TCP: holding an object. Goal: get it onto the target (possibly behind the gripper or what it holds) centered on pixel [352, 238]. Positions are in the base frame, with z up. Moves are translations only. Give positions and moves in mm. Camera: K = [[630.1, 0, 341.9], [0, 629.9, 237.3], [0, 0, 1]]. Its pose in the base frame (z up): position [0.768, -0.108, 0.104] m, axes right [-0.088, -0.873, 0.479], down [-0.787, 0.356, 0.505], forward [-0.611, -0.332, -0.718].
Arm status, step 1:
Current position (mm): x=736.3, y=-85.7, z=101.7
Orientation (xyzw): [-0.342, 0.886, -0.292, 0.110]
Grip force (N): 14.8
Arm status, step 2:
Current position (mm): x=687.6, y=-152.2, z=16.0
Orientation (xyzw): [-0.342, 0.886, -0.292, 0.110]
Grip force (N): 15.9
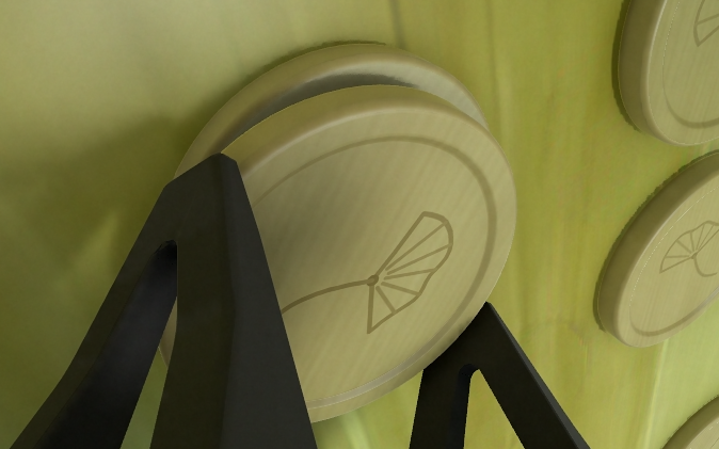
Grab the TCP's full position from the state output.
x=687.6, y=-152.2, z=16.0
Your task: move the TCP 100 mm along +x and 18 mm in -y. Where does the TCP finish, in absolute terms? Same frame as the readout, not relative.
x=787.6, y=-170.2, z=16.0
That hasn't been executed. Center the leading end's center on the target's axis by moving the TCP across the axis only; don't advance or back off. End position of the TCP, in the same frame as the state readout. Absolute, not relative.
x=689.2, y=-157.7, z=16.0
